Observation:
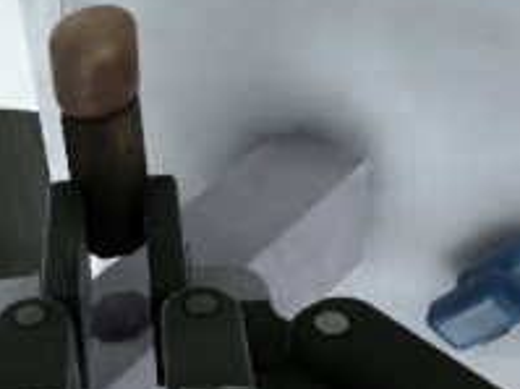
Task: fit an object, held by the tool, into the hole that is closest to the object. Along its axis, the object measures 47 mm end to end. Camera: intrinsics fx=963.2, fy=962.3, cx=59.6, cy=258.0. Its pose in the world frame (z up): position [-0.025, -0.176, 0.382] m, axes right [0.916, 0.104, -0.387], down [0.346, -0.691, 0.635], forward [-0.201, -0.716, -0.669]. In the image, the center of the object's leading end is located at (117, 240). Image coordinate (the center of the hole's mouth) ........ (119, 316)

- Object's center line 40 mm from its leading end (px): (90, 59)
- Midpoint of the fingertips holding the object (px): (115, 221)
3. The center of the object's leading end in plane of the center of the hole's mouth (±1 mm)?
No
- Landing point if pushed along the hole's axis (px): (130, 320)
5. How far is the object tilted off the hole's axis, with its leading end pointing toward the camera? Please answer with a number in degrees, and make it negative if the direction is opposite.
0
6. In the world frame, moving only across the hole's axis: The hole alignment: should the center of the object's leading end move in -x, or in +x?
-x
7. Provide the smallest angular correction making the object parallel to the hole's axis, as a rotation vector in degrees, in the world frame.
[0, 0, 0]
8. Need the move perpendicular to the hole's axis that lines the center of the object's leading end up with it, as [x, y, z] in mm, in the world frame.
[-2.6, -0.8, -0.6]
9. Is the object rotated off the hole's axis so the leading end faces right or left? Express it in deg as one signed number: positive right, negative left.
-1
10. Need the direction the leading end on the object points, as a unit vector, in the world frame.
[0.28, -0.96, 0.01]
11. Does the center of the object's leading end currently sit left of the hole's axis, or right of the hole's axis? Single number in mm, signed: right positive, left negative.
+2
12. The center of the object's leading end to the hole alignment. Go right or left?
Left
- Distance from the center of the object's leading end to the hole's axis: 3 mm
